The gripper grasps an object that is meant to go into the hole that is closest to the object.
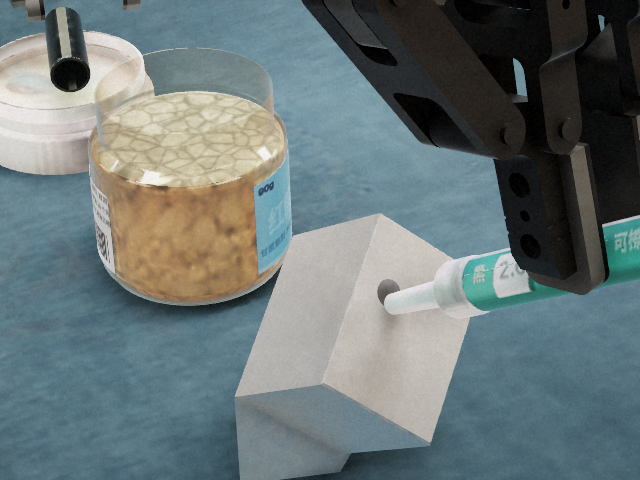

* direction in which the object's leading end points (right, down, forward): [-0.54, 0.16, 0.83]
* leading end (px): (392, 304)
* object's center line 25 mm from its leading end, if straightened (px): (447, 293)
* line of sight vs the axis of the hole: 37 degrees
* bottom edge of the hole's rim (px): (391, 307)
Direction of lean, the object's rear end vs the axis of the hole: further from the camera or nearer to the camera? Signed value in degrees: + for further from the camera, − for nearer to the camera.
-2
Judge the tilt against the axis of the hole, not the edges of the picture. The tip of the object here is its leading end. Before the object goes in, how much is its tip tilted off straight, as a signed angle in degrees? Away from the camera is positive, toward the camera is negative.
+2°
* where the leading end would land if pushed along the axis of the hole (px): (390, 304)
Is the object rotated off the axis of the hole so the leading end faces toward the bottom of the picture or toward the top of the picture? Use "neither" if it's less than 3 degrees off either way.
neither
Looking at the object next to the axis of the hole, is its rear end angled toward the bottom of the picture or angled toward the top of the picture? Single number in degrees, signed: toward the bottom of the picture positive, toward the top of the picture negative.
-1
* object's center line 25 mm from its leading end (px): (445, 292)
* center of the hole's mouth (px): (389, 293)
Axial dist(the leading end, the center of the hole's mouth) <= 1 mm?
yes
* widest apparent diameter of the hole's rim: 29 px
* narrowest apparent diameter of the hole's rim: 23 px
